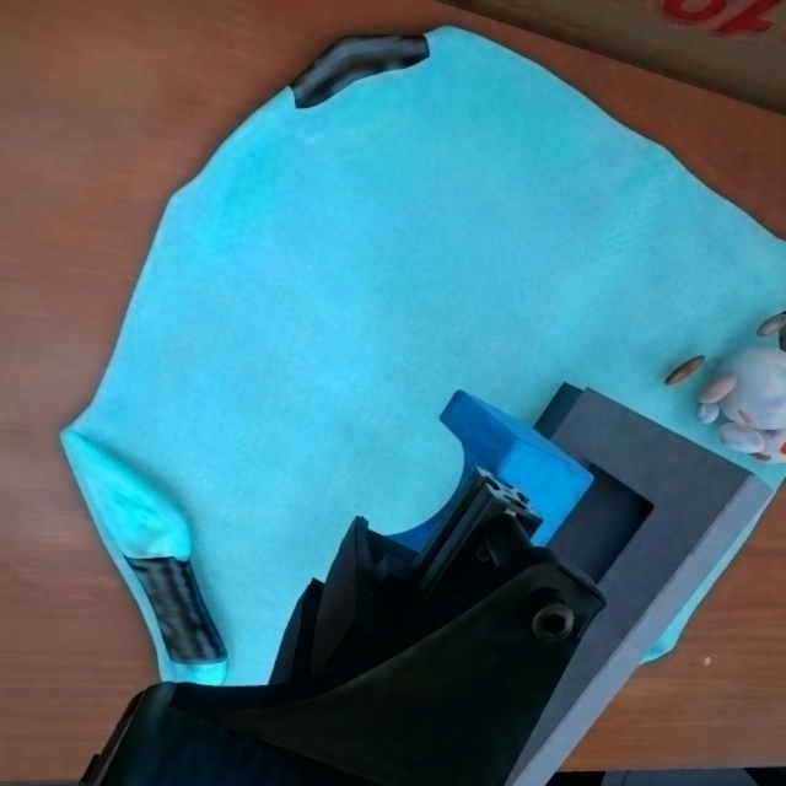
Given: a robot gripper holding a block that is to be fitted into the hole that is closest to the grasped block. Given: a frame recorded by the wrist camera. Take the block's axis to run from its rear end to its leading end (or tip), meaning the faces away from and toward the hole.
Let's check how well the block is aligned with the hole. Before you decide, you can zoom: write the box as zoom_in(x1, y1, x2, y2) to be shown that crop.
zoom_in(340, 400, 710, 770)
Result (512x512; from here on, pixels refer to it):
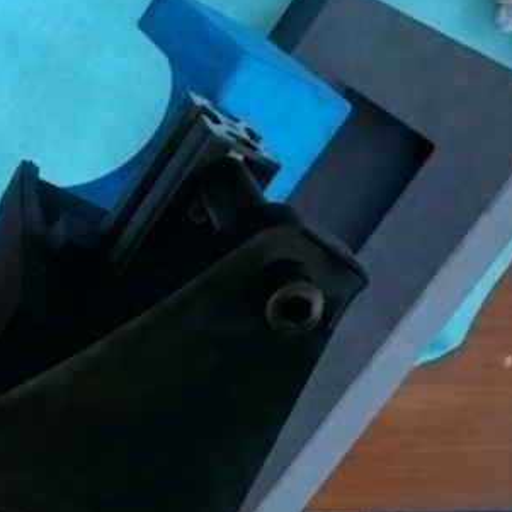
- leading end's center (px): (218, 185)
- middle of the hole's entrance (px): (296, 215)
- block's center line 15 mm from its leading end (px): (167, 166)
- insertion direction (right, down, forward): [0.74, 0.38, 0.56]
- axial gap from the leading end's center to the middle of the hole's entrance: 29 mm
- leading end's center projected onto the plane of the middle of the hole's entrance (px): (297, 212)
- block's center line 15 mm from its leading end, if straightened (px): (169, 168)
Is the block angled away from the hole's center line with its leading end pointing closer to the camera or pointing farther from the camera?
closer
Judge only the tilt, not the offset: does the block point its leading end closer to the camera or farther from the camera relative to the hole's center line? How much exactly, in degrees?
3° closer
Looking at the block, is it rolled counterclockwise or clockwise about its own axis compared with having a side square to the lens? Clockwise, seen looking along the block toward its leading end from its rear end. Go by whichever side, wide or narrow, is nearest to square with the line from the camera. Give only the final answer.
clockwise
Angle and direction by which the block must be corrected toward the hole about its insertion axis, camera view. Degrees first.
2° counterclockwise
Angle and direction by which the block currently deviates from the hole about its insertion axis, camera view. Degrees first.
2° clockwise
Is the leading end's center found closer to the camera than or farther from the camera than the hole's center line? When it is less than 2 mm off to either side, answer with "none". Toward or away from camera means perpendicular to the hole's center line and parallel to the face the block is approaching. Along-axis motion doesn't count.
none
